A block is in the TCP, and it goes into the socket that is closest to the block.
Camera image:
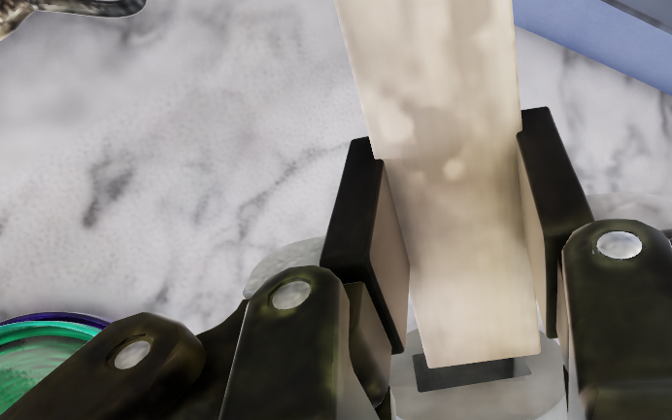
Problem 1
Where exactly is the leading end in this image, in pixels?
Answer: (482, 342)

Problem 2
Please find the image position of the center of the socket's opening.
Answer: (469, 364)

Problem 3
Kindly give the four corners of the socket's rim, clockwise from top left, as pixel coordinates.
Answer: (411, 354), (513, 339), (532, 374), (418, 392)

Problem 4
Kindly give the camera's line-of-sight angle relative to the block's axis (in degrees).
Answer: 52

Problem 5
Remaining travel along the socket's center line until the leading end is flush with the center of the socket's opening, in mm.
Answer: 7.0 mm

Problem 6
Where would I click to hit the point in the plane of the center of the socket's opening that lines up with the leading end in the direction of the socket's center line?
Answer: (483, 367)

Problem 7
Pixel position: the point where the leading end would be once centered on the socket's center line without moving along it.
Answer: (467, 339)

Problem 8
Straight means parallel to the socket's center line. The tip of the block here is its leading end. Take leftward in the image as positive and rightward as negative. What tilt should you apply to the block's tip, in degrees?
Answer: 5°

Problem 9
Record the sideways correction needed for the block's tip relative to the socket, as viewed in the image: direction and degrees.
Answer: Left, 5°

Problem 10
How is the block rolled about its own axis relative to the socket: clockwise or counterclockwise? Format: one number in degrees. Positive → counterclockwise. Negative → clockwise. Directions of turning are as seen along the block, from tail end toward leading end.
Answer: -10

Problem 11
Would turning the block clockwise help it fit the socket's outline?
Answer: No.

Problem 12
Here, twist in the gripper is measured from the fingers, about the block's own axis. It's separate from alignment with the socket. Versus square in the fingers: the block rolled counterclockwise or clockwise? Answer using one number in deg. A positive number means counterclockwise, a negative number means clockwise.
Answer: 1

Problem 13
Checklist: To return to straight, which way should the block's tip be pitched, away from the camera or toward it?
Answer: The tip should be pitched 7° toward the camera.

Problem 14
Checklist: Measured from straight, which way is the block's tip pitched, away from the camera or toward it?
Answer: The tip is pitched 7° away from the camera.

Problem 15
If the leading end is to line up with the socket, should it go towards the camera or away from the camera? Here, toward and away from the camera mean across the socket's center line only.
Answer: Away

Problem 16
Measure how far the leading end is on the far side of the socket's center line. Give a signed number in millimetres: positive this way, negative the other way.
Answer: -1.5

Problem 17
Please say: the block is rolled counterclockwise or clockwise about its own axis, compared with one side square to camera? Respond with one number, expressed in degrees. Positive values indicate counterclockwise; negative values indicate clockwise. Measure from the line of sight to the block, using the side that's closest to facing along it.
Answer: -2

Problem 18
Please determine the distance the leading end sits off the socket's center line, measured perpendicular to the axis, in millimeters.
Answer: 3.7
